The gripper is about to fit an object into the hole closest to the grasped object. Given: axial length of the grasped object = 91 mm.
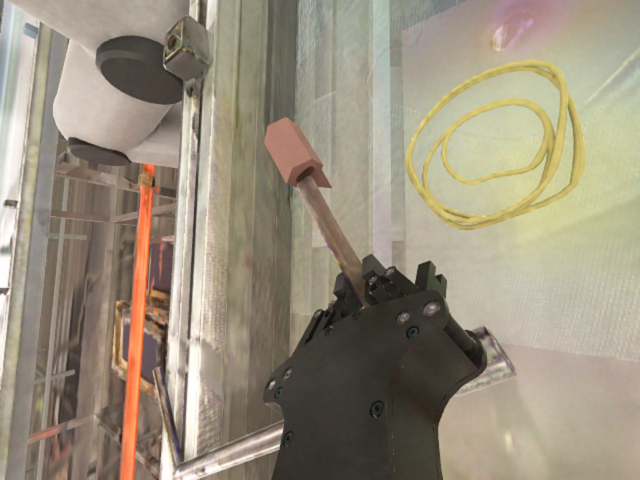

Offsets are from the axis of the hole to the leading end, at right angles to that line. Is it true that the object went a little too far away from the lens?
Yes
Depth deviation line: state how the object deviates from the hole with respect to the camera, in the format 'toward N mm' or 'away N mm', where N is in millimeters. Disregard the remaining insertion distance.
away 4.2 mm
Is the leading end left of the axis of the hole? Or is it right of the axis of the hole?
left
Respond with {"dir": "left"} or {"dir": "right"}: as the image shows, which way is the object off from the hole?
{"dir": "left"}
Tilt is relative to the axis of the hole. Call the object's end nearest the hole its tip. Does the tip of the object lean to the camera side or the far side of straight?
It leans to the camera side, by 9°.
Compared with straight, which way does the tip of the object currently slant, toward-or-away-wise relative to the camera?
Toward the camera
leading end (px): [303, 180]
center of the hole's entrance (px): [305, 174]
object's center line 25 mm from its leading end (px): [321, 212]
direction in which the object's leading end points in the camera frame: [-0.48, -0.85, 0.22]
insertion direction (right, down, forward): [-0.44, -0.81, 0.38]
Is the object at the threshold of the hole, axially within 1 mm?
yes
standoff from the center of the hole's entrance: 0.6 mm
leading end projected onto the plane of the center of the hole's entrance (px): [303, 180]
